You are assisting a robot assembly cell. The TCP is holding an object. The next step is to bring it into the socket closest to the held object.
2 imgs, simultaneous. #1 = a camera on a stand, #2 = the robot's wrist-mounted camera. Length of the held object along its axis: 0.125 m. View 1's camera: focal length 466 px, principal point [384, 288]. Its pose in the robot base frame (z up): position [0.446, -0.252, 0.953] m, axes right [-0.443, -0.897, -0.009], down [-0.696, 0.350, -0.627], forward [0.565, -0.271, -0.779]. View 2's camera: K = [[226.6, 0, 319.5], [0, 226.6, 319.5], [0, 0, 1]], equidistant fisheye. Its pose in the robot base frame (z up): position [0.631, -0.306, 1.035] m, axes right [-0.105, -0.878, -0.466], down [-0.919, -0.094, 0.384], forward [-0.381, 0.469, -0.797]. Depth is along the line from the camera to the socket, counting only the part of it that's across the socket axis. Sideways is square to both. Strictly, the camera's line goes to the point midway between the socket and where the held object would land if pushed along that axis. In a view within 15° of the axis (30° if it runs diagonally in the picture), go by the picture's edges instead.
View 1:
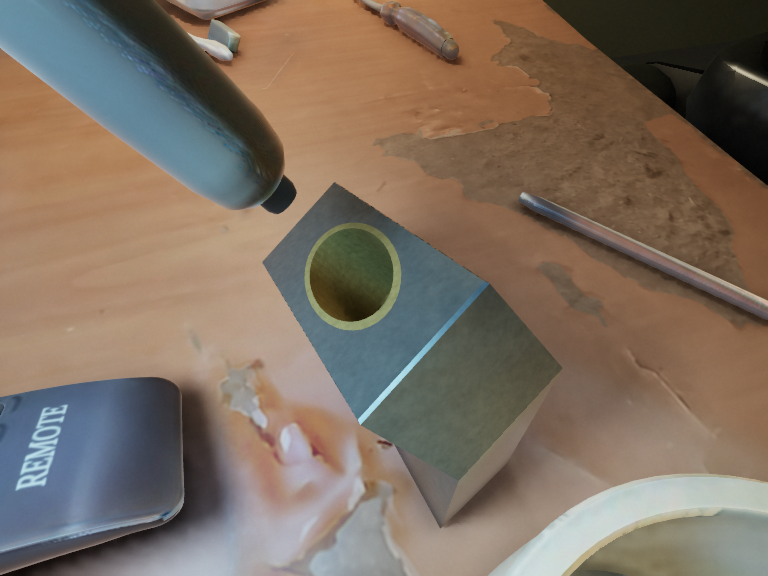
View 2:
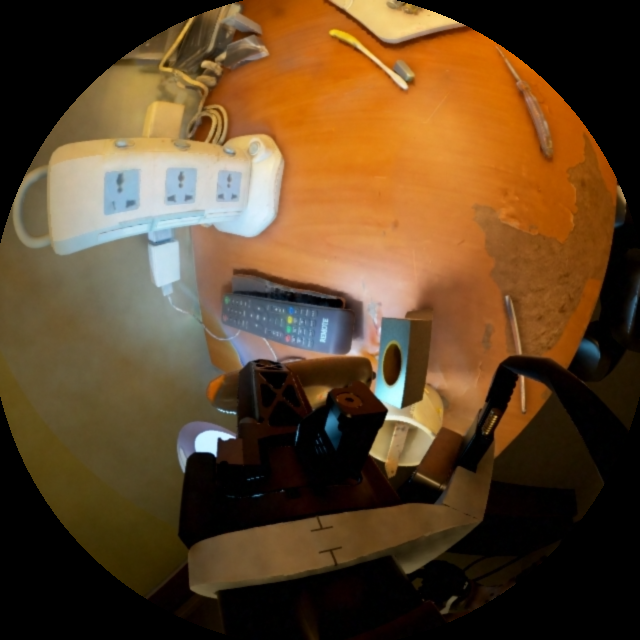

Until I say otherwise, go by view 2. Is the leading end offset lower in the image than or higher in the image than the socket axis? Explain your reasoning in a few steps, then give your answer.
Leading end at [373, 375], socket at [391, 365]
Gap along the axis ≈ 24.7 mm
Pushed straight in, it lands at [393, 371]
Its miss has a component of 6.5 px down in the image
Scale that way ≈ 1.12 px/mm
Offset = 6.5 / 1.12 = 5.8 mm
So: Lower
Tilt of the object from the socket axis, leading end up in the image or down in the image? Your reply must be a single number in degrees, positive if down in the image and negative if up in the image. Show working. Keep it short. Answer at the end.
Leading end at [373, 375]
50 mm back along its center line: [320, 383]
If it were straight, that would be at [320, 384]
The difference has a component of 0.5 px up in the image
At about 1.45 px/mm, that's 0.5 / 1.45 = 0.3 mm
Its tail end leans asin(0.3 / 50) = 0° that way
So: 0
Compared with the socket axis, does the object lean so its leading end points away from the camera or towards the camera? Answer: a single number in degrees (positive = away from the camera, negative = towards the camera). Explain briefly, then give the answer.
Leading end at [373, 375]
50 mm back along its center line: [320, 383]
If it were straight, that would be at [320, 384]
The difference has a component of 0.0 px away from the camera
At about 0.74 px/mm, that's 0.0 / 0.74 = 0.0 mm
Its tail end leans asin(0.0 / 50) = 0° that way
So: 0
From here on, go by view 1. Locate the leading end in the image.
[285, 201]
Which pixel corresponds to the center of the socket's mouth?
[347, 270]
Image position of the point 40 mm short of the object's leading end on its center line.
[87, 27]
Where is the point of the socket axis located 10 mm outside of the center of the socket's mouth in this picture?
[318, 245]
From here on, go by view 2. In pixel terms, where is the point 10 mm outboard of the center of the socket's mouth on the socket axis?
[384, 366]
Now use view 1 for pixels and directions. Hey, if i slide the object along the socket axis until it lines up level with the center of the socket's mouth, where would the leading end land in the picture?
[363, 270]
